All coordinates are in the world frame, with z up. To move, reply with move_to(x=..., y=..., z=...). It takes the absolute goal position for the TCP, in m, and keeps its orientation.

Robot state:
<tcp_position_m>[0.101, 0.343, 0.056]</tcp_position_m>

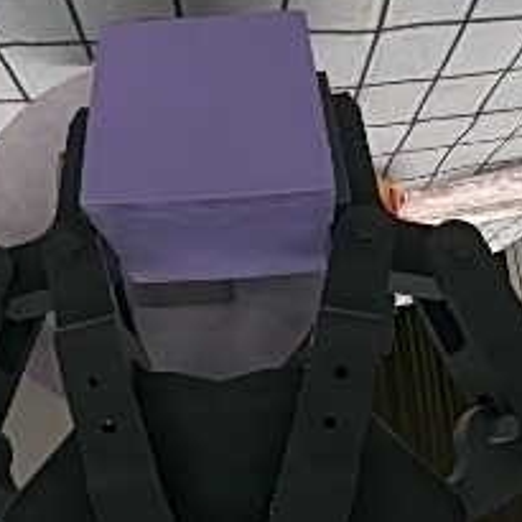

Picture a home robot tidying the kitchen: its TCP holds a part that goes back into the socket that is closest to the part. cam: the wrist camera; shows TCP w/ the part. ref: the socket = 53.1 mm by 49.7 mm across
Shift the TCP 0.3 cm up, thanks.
move_to(x=0.101, y=0.343, z=0.059)
